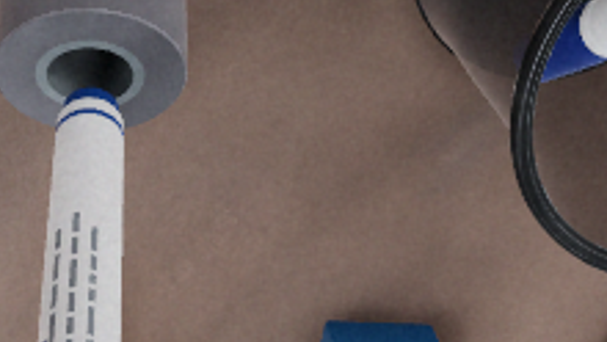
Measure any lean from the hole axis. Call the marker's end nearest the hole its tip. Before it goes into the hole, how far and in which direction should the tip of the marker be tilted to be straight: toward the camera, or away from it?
15° toward the camera
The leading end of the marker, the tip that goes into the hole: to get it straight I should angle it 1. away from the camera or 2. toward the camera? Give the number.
2
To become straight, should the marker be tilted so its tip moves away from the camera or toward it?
It should be tilted so its tip moves toward the camera.
